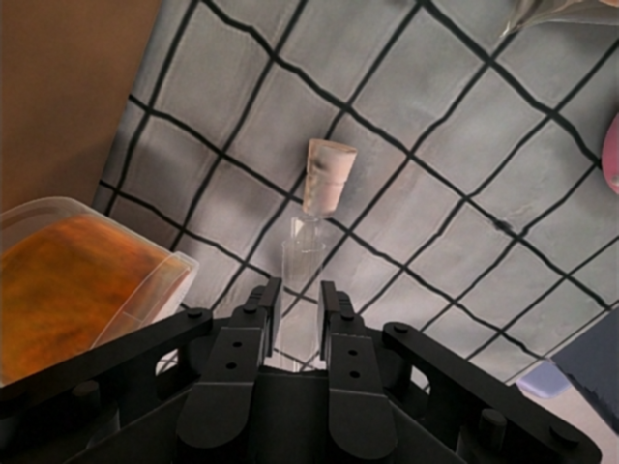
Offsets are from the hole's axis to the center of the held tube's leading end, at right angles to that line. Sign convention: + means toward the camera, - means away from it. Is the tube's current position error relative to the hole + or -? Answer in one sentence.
The error is +.

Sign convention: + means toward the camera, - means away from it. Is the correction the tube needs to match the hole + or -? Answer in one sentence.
The correction is -.

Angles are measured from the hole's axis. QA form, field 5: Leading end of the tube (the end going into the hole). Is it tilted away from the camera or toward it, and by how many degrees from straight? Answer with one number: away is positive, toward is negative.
11.0°

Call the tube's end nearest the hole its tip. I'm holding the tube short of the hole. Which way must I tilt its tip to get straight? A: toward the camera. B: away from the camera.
A

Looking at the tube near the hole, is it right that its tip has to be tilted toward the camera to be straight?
Yes

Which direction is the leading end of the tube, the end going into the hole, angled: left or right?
left

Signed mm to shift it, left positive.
-4.9 mm

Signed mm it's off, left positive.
4.9 mm

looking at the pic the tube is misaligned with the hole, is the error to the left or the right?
to the left
